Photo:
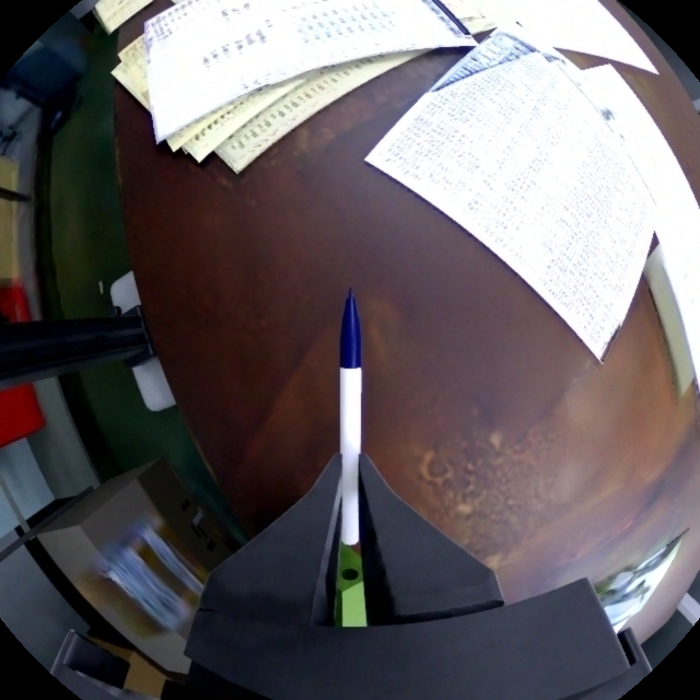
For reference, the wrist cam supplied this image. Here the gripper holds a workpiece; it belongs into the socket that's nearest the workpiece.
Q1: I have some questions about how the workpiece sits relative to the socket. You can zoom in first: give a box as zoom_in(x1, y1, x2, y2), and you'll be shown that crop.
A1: zoom_in(290, 490, 410, 610)
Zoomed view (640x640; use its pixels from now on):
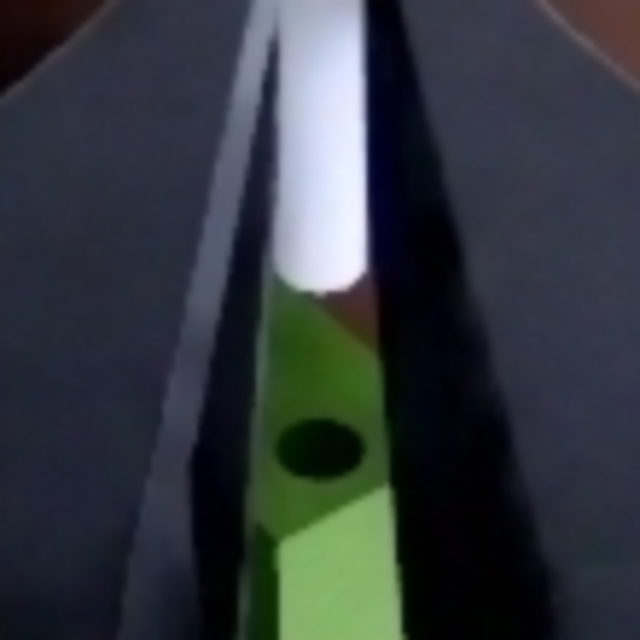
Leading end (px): (320, 263)
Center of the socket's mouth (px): (319, 449)
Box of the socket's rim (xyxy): [274, 418, 365, 480]
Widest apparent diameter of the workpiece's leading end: 90 px
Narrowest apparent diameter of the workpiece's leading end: 57 px
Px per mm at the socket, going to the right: 10.7
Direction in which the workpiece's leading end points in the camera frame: [0.00, 0.99, 0.13]
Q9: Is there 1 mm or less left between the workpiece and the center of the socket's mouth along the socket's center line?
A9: No
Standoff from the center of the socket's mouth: 27.2 mm
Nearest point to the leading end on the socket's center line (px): (321, 251)
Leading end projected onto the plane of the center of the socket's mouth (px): (318, 460)
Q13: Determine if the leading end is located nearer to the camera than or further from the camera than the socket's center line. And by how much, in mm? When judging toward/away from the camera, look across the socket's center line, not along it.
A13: Nearer, 1.6 mm
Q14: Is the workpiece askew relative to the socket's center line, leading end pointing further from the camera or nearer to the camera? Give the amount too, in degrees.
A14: Further, 1°
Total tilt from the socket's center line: 1°
